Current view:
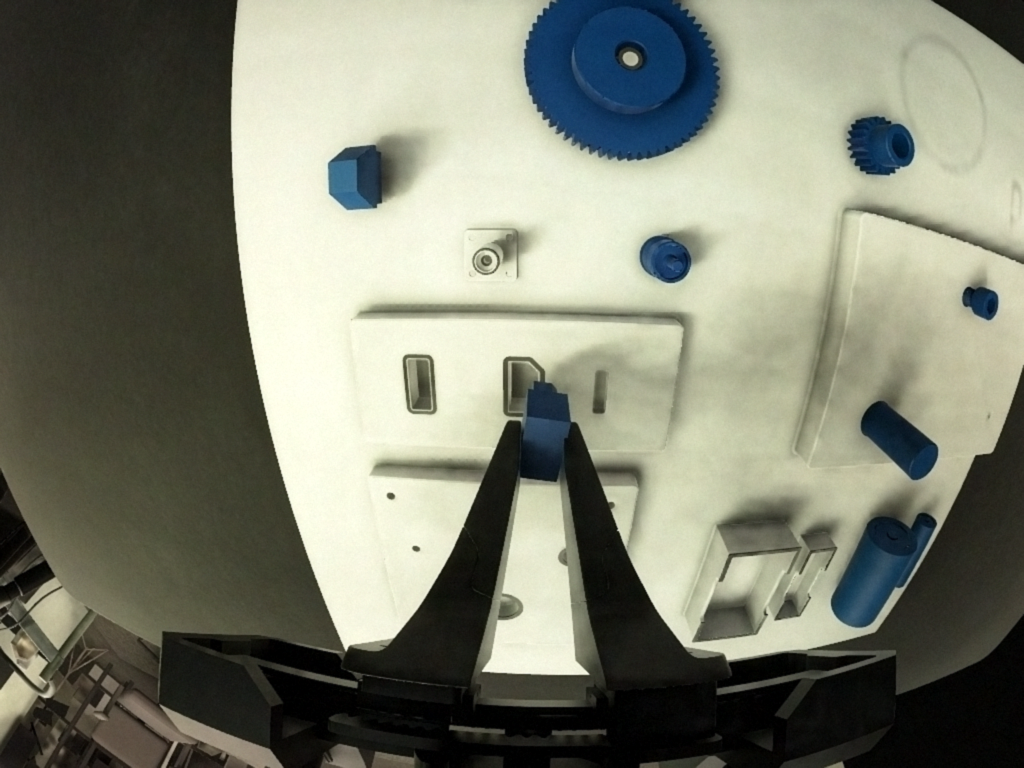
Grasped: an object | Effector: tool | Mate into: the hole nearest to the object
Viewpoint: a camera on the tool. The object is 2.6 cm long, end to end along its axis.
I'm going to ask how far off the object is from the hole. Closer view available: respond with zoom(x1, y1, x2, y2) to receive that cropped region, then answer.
zoom(460, 310, 620, 470)
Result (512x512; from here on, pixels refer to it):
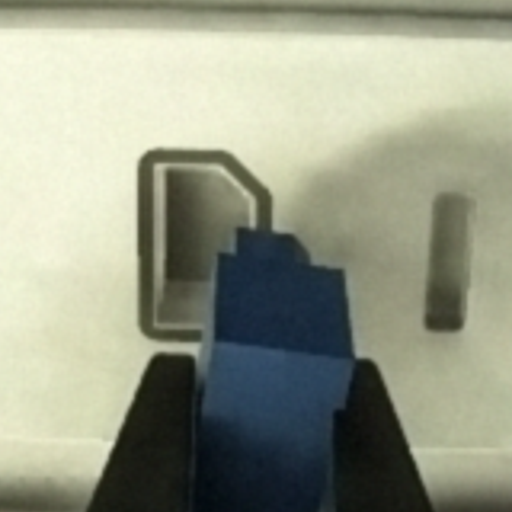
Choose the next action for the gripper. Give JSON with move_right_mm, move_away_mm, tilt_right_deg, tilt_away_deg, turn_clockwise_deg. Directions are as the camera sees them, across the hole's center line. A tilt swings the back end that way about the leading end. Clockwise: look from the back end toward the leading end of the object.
{"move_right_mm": -6.2, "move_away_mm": -1.3, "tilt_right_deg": -1, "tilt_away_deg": -4, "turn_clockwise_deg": 0}
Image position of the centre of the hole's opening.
(204, 248)
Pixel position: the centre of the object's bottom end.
(261, 302)
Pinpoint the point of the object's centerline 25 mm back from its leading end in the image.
(263, 444)
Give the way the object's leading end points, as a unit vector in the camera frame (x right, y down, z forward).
[0.05, -0.46, 0.89]
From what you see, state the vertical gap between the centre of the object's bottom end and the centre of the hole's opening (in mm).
10 mm
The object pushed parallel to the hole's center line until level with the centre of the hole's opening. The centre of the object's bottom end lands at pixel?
(261, 261)
